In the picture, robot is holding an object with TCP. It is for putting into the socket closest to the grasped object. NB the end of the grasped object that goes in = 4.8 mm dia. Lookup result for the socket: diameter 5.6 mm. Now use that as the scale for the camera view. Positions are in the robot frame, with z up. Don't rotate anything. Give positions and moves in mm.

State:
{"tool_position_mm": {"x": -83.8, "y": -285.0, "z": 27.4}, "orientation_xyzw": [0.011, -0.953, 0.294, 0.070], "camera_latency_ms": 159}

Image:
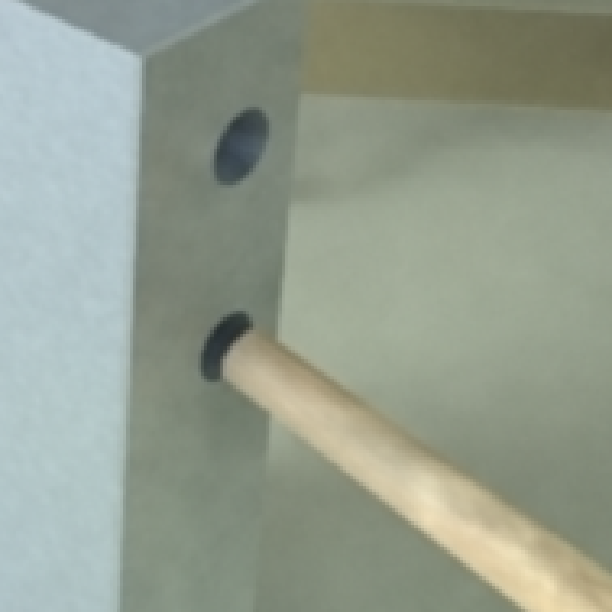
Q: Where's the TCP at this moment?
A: {"x": -83.8, "y": -285.0, "z": 27.4}
